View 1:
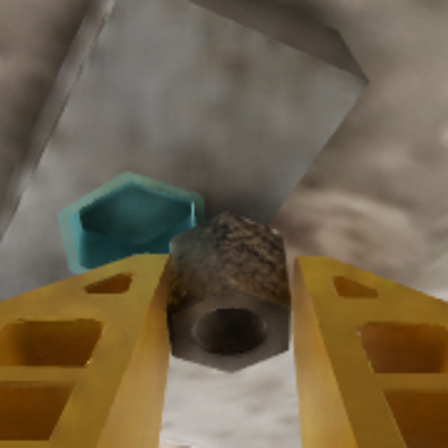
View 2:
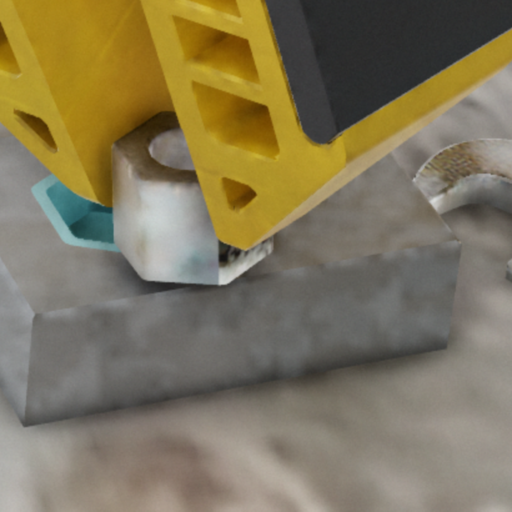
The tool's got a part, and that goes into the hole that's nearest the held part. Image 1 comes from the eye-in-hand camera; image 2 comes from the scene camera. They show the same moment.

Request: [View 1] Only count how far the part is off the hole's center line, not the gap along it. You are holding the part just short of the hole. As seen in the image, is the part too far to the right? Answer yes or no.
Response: Yes
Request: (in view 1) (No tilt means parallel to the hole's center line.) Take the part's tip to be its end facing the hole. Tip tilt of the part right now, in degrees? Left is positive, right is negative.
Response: -6°
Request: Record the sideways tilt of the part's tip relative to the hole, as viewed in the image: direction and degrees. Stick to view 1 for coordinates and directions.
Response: Right, 6°
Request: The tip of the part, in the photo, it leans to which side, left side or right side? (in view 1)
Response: right
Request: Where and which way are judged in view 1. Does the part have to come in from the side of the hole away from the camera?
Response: Yes
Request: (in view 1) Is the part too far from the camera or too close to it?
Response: Too far from the camera, by 5.0 mm.
